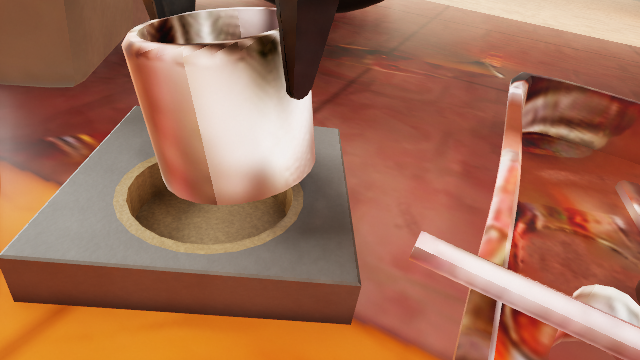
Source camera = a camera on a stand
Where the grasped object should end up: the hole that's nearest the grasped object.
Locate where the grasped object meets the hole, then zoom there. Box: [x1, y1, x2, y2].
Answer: [50, 0, 380, 330]
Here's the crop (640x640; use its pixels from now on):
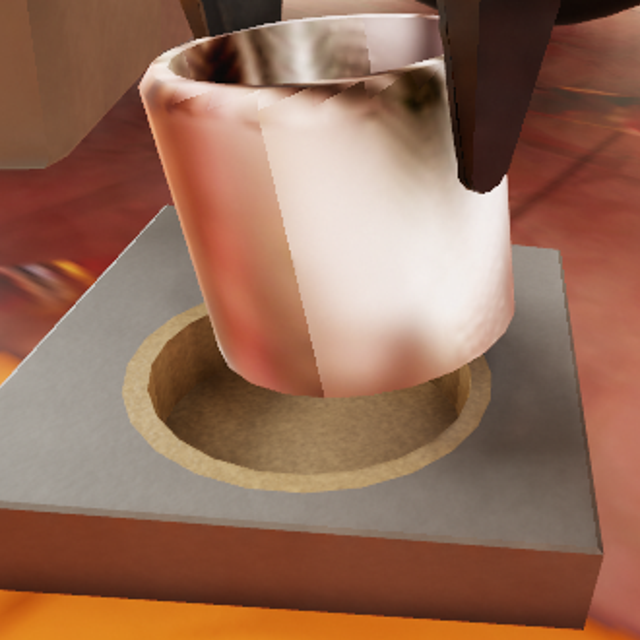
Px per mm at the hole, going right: 5.9
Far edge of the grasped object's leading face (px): (368, 248)
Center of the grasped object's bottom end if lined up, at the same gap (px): (317, 332)
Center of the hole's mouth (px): (317, 368)
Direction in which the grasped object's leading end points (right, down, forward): [0.05, 0.84, 0.54]
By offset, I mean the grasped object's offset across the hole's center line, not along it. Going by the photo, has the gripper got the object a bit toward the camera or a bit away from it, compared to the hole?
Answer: A bit away from the camera, 7.8 mm.
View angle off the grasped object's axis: 61°
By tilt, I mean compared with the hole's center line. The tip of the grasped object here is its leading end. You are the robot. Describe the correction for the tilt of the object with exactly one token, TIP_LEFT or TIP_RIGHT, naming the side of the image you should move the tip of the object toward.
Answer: TIP_LEFT
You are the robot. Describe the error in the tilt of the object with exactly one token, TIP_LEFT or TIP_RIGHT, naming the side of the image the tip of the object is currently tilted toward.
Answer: TIP_RIGHT
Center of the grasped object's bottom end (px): (370, 310)
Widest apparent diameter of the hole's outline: 324 px
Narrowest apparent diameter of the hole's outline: 183 px
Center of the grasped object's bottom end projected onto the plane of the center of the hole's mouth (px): (369, 345)
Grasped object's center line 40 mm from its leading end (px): (328, 85)
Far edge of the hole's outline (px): (322, 291)
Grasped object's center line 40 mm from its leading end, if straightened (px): (378, 87)
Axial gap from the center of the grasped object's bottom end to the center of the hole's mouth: 7.5 mm
